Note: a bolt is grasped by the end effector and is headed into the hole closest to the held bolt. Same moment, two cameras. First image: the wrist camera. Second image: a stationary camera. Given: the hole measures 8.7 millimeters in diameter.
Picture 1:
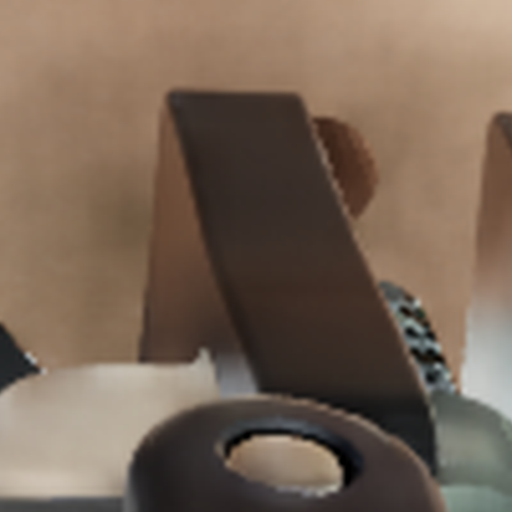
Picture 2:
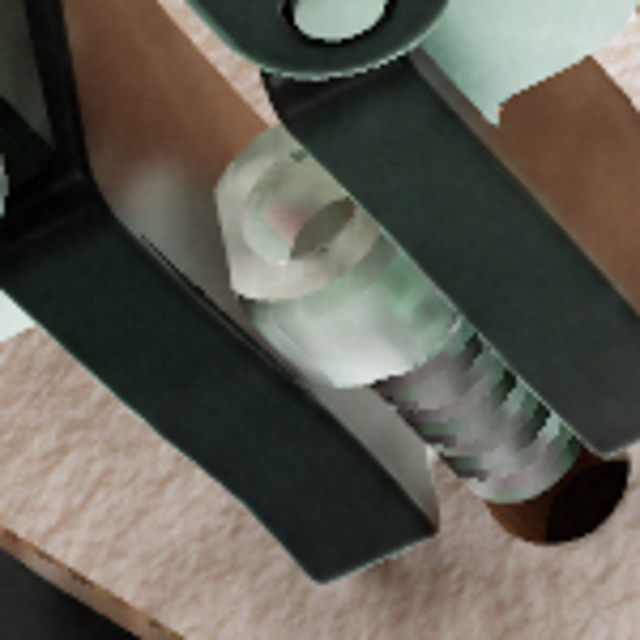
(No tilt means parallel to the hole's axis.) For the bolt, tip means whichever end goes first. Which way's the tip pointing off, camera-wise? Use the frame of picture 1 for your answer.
Away from the camera.
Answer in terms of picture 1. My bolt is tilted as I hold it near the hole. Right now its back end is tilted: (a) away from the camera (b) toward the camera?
b
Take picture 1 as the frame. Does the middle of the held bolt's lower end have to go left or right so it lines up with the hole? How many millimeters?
0.0 mm
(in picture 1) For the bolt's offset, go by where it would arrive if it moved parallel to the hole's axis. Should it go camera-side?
Yes.
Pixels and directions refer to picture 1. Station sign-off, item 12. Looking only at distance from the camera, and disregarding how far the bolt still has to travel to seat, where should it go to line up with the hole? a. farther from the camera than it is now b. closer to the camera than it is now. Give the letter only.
b
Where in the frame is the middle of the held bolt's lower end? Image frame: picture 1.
(359, 344)
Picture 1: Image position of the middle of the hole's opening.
(301, 180)
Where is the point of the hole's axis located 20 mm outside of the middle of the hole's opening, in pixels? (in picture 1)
(385, 423)
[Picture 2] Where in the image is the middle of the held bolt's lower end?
(521, 438)
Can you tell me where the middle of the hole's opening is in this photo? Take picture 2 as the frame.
(555, 470)
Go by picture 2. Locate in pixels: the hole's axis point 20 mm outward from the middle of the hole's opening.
(437, 353)
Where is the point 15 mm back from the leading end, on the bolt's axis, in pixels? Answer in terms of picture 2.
(392, 300)
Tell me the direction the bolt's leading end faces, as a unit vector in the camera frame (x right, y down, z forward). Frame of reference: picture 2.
[0.43, 0.42, 0.80]
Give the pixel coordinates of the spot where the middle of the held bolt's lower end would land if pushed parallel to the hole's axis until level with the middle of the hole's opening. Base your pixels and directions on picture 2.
(584, 500)
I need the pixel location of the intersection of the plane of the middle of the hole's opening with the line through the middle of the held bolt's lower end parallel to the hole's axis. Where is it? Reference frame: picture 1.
(313, 214)
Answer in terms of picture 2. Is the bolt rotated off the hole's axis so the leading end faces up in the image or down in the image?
Down
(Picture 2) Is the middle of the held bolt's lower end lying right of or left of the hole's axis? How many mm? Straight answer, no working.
Right, 1.7 mm
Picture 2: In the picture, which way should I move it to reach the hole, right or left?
left
